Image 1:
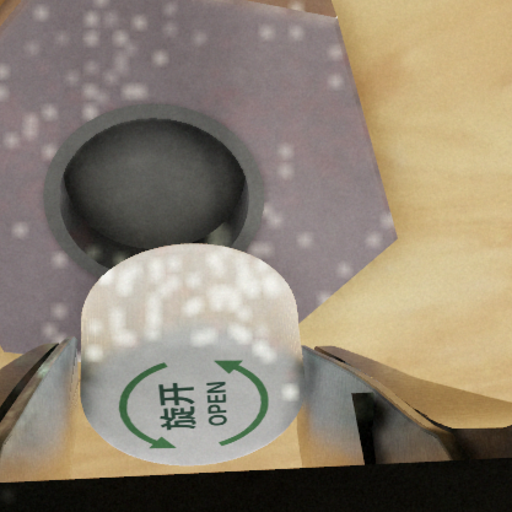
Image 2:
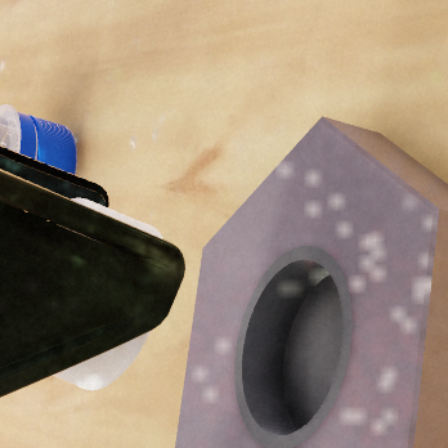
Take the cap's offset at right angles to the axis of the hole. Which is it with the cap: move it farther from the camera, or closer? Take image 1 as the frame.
Move it farther from the camera, 0.7 mm.
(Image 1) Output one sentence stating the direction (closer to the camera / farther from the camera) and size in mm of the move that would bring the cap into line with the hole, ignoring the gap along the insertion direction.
Move it 0.7 mm farther from the camera.
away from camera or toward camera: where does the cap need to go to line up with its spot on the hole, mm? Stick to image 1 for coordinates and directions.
away from camera, 0.7 mm
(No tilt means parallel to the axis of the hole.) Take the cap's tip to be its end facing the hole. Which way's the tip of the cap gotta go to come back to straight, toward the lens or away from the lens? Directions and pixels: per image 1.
Away
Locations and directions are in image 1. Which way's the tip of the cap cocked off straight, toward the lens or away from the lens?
Toward
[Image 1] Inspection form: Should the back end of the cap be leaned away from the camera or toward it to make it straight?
The back end should be leaned 8.8° toward the camera.
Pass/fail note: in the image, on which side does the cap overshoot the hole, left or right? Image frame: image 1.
Right
